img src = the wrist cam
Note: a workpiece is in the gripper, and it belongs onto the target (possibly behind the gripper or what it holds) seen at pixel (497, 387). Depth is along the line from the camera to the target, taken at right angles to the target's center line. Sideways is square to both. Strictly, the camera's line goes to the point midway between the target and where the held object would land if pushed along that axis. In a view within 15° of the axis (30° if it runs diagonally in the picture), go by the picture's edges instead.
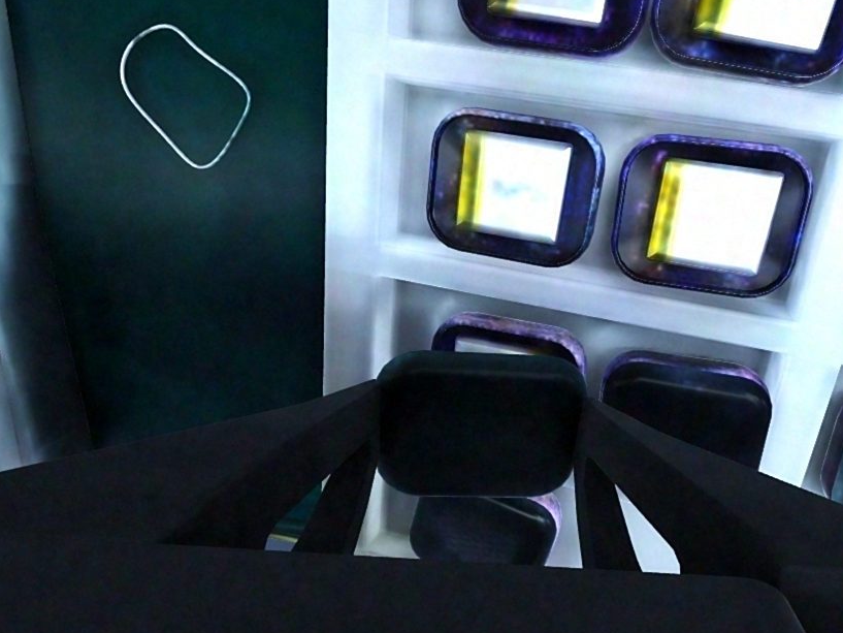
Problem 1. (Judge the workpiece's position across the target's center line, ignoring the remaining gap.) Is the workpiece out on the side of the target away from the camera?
No
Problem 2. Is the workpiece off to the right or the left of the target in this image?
The right
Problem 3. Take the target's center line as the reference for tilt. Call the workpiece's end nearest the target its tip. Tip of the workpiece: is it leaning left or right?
Left.
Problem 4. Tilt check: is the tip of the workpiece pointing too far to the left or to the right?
left
